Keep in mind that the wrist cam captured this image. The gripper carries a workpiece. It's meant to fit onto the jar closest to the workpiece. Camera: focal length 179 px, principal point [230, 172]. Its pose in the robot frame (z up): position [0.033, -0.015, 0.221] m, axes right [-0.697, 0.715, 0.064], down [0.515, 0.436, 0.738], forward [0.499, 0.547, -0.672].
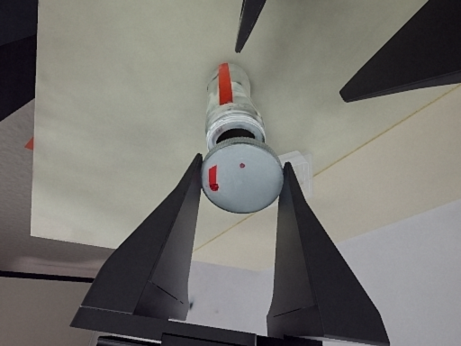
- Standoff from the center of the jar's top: 29 mm
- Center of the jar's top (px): [236, 146]

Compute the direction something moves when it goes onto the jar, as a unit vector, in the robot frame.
[0.00, 0.00, -1.00]

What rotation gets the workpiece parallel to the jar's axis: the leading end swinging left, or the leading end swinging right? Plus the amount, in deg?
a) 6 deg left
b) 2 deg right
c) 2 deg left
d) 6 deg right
a
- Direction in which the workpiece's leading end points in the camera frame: [0.09, -0.50, 0.86]
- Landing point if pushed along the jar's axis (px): [237, 146]
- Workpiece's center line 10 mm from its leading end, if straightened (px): [243, 186]

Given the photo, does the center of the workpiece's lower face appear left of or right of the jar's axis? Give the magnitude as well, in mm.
Right, 1 mm

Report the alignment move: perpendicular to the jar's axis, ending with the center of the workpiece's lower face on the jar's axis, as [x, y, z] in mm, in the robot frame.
[0.5, -0.7, 0.0]

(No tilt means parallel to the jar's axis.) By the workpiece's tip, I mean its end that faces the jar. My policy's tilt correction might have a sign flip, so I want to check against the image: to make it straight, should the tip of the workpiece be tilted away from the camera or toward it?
The tip should be tilted toward the camera.

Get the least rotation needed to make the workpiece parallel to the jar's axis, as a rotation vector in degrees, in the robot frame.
[-18, 6, 0]

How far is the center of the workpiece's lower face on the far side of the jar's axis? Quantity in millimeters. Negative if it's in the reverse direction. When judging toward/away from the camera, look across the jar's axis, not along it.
0

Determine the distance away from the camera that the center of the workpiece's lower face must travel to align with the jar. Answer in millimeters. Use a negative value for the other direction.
0
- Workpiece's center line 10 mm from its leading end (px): [240, 182]
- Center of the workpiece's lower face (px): [241, 174]
